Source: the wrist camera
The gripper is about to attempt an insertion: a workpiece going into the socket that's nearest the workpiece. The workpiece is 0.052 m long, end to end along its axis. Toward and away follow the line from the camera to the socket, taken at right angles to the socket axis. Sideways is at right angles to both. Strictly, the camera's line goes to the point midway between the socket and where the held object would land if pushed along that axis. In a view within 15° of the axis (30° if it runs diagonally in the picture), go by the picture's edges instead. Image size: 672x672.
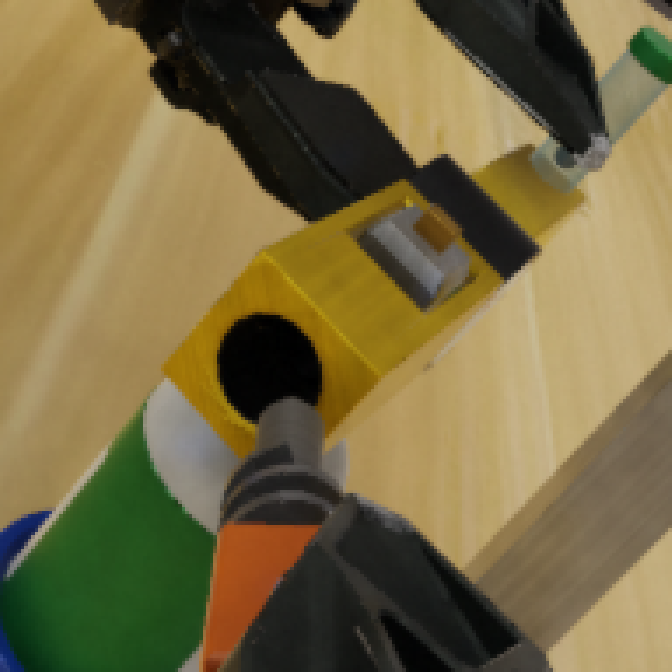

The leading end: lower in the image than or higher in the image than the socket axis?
Lower

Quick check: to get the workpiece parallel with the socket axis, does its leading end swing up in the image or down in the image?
Down

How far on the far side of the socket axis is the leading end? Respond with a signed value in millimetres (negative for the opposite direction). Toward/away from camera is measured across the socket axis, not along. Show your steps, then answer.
Leading end at (292, 405), socket at (267, 372)
Gap along the axis ≈ 3.9 mm
Pushed straight in, it lands at (309, 393)
Its miss has a component of 23.8 px toward the camera
Scale that way ≈ 7.92 px/mm
Offset = 23.8 / 7.92 = 3.0 mm
=> -3.0

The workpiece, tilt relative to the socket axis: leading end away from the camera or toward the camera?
Away
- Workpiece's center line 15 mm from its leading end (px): (285, 494)
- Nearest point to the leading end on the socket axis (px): (250, 383)
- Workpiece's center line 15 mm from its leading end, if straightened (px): (222, 455)
